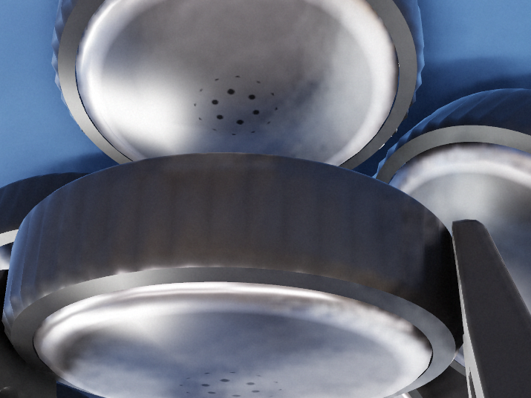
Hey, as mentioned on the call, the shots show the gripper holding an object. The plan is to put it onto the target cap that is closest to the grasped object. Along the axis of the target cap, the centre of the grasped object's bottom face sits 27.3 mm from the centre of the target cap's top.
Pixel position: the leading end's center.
[234, 268]

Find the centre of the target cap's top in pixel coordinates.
[235, 107]

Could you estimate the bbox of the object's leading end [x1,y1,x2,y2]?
[15, 148, 456, 341]

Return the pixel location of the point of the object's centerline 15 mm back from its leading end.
[231, 377]

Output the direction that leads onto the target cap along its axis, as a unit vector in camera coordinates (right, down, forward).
[0.03, -0.81, 0.58]

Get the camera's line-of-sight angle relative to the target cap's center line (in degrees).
45°

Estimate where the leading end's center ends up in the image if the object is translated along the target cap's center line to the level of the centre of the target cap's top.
[239, 119]

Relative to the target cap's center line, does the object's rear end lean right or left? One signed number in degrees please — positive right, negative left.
0

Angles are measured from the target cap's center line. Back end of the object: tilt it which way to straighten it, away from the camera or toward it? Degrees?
Toward the camera, 8°

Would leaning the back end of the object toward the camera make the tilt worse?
No

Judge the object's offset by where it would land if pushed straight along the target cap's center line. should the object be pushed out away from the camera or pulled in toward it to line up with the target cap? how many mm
pulled in toward the camera, 2.5 mm

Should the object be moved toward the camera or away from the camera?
toward the camera
